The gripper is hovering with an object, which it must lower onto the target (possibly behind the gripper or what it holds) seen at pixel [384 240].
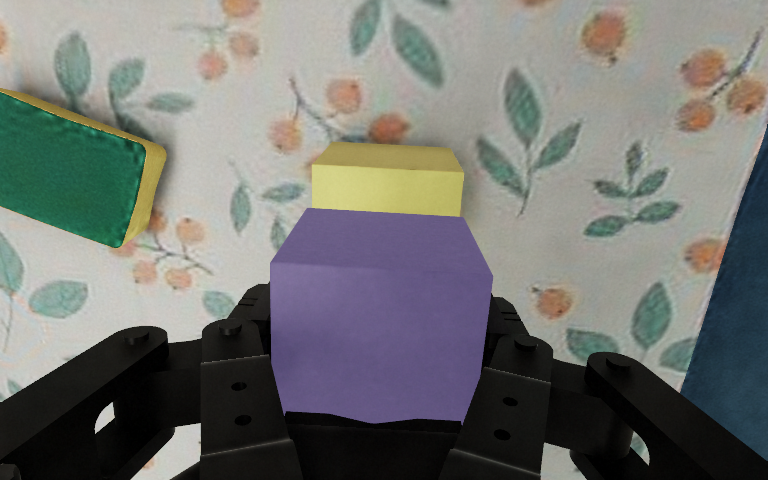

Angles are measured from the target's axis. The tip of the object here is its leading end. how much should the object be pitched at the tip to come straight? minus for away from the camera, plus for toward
+2°
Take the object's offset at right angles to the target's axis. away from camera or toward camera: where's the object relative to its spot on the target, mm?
toward camera, 10.8 mm
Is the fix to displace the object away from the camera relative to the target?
Yes
